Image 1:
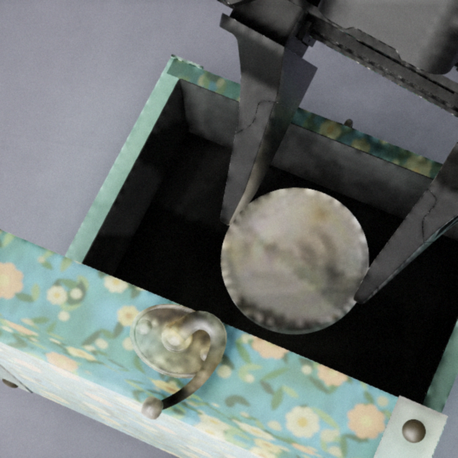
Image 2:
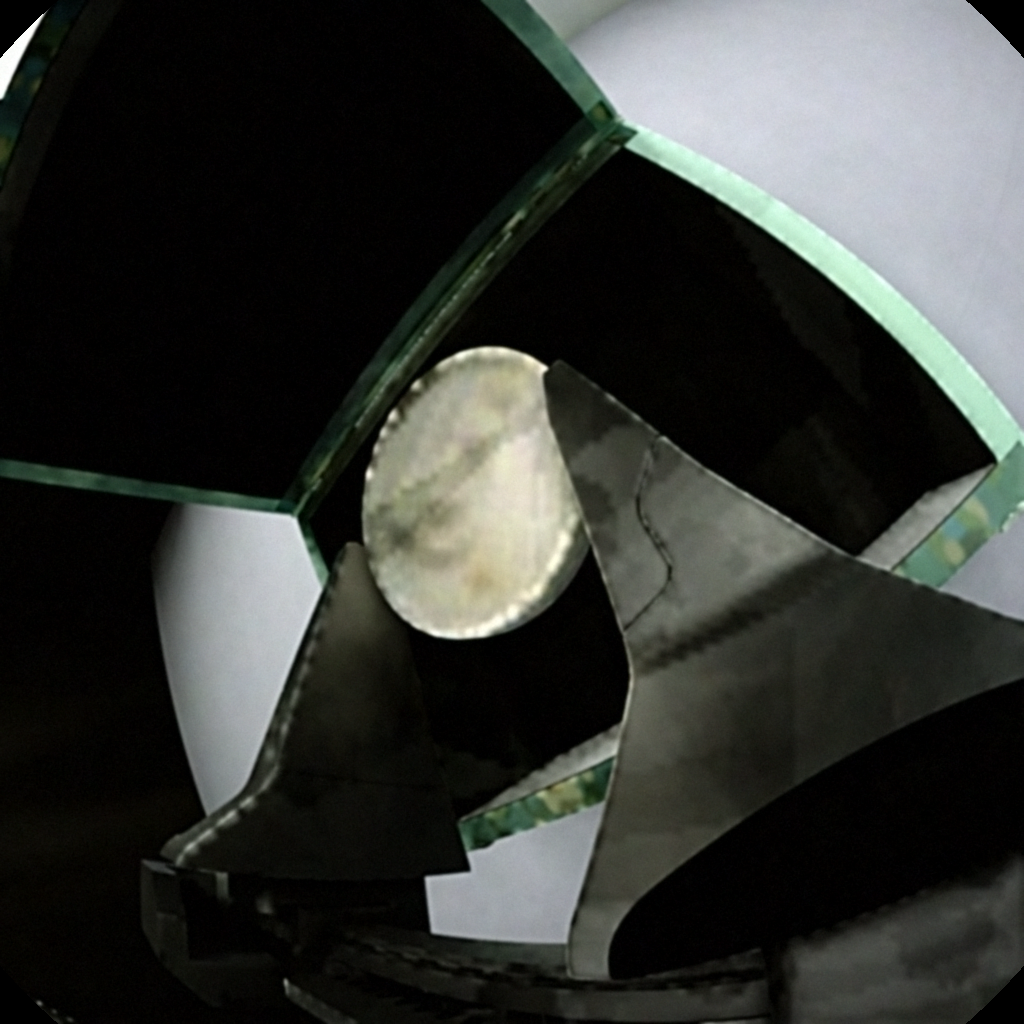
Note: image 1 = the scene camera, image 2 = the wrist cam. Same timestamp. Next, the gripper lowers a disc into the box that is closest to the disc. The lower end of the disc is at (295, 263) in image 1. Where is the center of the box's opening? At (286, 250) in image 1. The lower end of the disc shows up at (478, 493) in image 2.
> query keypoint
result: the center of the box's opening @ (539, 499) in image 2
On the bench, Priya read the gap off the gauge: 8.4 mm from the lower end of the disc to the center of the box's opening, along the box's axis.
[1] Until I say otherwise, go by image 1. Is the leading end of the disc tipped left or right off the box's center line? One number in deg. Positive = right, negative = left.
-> +4

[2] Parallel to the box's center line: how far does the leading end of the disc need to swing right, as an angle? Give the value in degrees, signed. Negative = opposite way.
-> -4

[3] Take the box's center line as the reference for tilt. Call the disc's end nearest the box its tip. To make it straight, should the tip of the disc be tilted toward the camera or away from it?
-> The tip should be tilted 5° toward the camera.

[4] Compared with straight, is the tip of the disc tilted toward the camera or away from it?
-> The tip is tilted 5° away from the camera.

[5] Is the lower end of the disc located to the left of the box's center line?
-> No

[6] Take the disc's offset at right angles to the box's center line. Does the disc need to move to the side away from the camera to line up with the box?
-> Yes

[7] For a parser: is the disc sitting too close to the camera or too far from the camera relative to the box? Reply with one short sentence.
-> It is too close to the camera.
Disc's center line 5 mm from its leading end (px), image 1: (294, 260)
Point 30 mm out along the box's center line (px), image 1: (286, 222)
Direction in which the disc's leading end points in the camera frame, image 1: [0.10, 0.28, 0.95]
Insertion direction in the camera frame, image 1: [0.04, 0.36, 0.93]
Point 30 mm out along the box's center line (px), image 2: (437, 485)
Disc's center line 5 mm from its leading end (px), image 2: (461, 489)
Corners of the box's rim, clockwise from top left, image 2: (622, 146), (998, 461), (453, 824), (309, 521)
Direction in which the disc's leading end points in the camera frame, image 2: [0.60, 0.15, 0.78]
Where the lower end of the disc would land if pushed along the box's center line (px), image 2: (502, 497)
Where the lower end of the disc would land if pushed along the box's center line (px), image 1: (295, 270)

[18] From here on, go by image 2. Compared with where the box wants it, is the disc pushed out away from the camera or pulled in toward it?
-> Pushed out

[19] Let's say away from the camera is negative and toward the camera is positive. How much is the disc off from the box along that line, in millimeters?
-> -9 mm

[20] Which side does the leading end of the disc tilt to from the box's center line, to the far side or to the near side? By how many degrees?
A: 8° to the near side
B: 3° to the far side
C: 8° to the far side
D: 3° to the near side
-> D

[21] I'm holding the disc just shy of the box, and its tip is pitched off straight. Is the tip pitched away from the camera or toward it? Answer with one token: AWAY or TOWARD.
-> TOWARD
